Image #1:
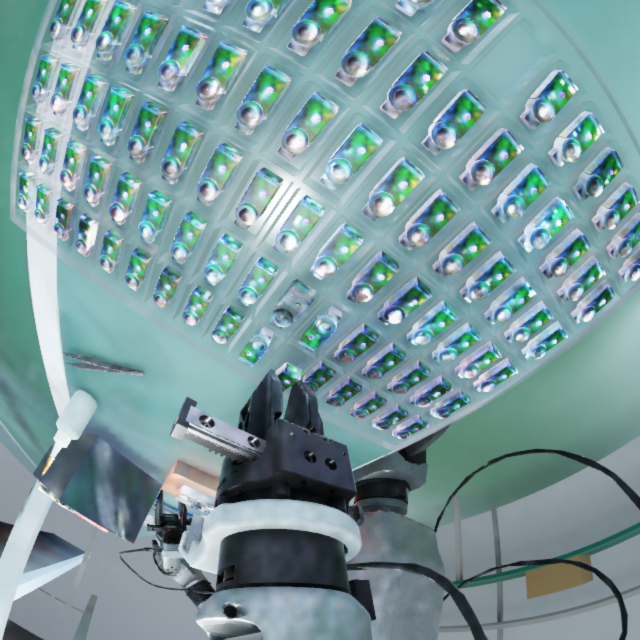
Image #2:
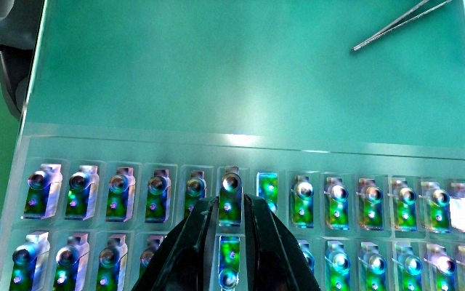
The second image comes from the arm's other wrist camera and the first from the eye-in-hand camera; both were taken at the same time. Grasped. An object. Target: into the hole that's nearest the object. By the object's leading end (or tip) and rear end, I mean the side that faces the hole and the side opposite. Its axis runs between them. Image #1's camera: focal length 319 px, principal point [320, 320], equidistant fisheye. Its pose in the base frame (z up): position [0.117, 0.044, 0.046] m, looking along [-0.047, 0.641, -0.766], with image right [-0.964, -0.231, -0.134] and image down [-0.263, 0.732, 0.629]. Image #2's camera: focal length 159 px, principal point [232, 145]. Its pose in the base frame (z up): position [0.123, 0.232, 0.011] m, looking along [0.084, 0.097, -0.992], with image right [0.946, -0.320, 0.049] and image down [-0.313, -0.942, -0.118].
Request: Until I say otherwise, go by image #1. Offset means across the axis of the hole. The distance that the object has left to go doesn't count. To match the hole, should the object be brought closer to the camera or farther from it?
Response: Closer
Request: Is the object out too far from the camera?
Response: Yes
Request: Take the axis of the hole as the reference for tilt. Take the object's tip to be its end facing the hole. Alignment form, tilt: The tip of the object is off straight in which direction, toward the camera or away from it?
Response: The tip is off straight by 6.9° toward the camera.
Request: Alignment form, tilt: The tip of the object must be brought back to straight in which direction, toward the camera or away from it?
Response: The tip must be brought back 6.9° away from the camera.
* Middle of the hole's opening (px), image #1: [285, 366]
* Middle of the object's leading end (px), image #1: [282, 375]
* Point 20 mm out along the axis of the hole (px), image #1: [279, 389]
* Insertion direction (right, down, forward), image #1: [0.13, -0.63, 0.77]
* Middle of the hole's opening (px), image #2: [232, 198]
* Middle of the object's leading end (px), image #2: [231, 193]
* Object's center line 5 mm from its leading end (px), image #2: [231, 194]
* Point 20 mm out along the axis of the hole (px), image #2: [234, 206]
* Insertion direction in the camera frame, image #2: [-0.05, 0.12, 0.99]
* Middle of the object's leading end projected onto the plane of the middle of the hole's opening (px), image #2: [230, 192]
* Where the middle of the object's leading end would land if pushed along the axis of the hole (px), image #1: [284, 370]
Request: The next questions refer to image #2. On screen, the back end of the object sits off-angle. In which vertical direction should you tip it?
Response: Down
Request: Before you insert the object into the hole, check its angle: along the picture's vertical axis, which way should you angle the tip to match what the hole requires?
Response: Up
